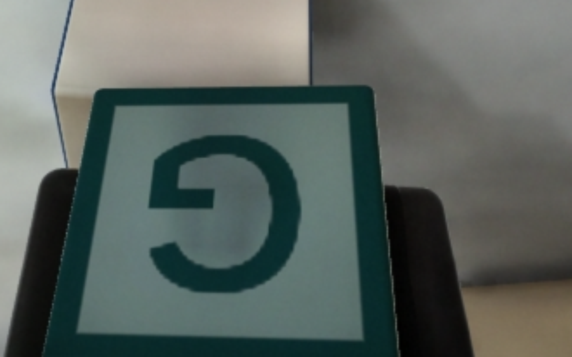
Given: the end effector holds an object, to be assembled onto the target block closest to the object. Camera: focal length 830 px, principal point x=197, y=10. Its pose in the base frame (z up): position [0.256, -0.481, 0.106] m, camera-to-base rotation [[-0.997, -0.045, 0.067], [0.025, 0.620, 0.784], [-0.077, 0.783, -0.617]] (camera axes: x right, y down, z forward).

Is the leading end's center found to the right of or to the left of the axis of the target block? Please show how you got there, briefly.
Leading end at x=241, y=161, target block at x=178, y=165
Gap along the axis ≈ 1.8 mm
Pushed straight on, it lands at x=241, y=147
Its miss has a component of 61.4 px right
Scale that way ≈ 8.12 px/mm
Offset = 61.4 / 8.12 = 7.6 mm
Answer: right
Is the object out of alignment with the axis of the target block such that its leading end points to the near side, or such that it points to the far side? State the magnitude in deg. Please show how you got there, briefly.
If it were straight, the object would be seen about 62° from end-on
It's seen about 57° from end-on
Its back end leans 62 - 57 = 5° to the near side, so its leading end points to the far side
Answer: far side, 5°
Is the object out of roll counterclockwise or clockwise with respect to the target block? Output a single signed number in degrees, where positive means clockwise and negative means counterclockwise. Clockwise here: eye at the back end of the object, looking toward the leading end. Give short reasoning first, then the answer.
Across its leading end, its midline runs from x=118, y=161 to x=369, y=160
Matched to the target block, that would run from x=116, y=150 to x=367, y=171
So it's rolled about 9° counterclockwise
Answer: -9
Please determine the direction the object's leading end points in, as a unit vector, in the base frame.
[0.01, 0.09, -1.00]
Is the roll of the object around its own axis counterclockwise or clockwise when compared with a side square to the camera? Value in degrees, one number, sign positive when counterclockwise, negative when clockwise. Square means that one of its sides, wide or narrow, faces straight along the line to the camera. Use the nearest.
6
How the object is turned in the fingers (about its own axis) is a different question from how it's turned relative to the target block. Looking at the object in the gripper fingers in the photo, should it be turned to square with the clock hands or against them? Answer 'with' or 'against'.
with
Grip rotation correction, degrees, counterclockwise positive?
-8°
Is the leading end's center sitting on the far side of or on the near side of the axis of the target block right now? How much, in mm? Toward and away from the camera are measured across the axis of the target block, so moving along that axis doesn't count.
near side, 5.9 mm
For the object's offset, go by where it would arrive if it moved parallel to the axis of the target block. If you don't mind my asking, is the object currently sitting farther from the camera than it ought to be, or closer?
closer
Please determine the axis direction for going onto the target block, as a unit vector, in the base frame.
[0.00, 0.00, -1.00]
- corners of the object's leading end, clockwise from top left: x=93, y=84, x=374, y=80, x=365, y=225, x=138, y=223
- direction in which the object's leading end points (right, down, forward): [0.07, -0.73, 0.68]
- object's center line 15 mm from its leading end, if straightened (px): x=235, y=285
